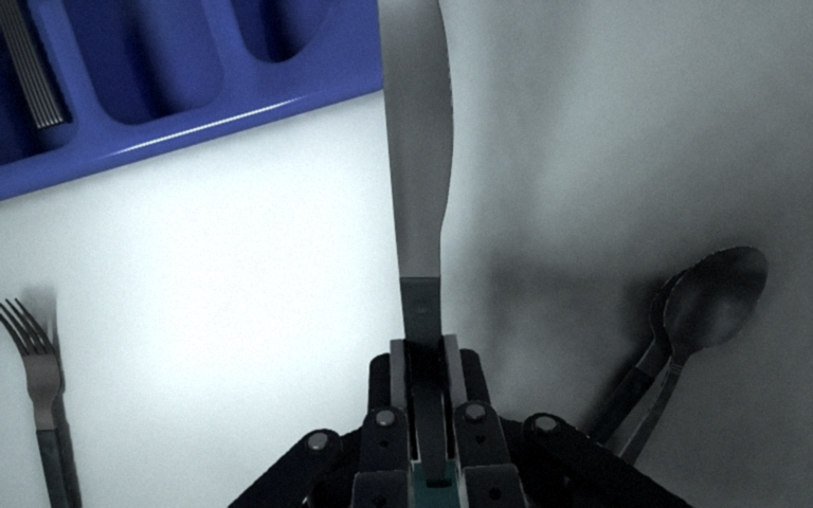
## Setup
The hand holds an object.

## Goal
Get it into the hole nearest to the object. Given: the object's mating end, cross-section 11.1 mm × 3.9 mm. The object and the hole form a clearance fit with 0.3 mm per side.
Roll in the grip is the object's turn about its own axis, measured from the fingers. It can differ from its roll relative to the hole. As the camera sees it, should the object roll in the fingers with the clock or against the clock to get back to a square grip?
against the clock
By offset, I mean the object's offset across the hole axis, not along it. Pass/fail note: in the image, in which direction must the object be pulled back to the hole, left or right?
Right
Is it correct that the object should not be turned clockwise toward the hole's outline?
Yes
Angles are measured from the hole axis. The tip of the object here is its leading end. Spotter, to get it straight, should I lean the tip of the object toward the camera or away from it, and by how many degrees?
Away from the camera, 9°
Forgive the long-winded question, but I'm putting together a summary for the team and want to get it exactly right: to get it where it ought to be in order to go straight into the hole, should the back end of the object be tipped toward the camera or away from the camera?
Toward
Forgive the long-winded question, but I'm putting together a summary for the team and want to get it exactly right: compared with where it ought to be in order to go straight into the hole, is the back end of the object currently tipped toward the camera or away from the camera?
Away
